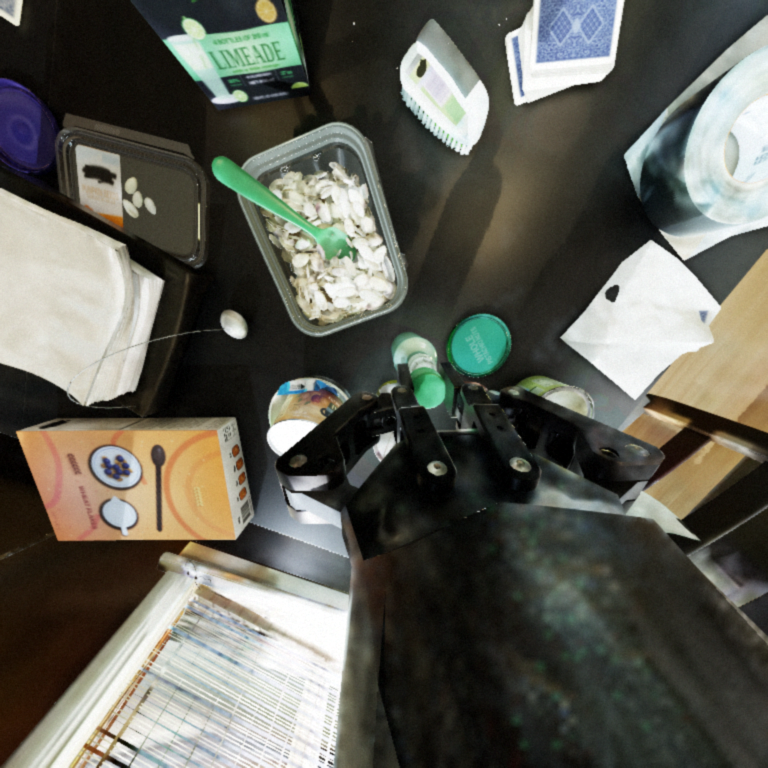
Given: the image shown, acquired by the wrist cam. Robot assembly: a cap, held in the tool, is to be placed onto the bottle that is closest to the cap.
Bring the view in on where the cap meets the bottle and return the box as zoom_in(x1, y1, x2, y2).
zoom_in(390, 320, 490, 420)
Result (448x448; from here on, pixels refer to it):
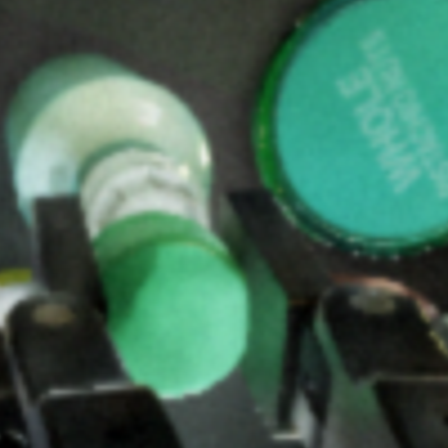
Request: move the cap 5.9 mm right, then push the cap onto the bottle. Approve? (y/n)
Yes. It's already straight, so go ahead.
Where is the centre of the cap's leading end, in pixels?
[149, 285]
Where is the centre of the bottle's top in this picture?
[159, 240]
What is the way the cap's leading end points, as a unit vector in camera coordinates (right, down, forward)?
[0.00, -0.25, 0.97]
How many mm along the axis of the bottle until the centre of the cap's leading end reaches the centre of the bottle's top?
Can't tell exactly at this size: about 19 to 41 mm. A closer look would help.
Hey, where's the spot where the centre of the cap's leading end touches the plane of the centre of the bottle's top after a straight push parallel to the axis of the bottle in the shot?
[127, 245]
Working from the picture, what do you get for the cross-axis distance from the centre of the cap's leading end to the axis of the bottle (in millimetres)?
6.0
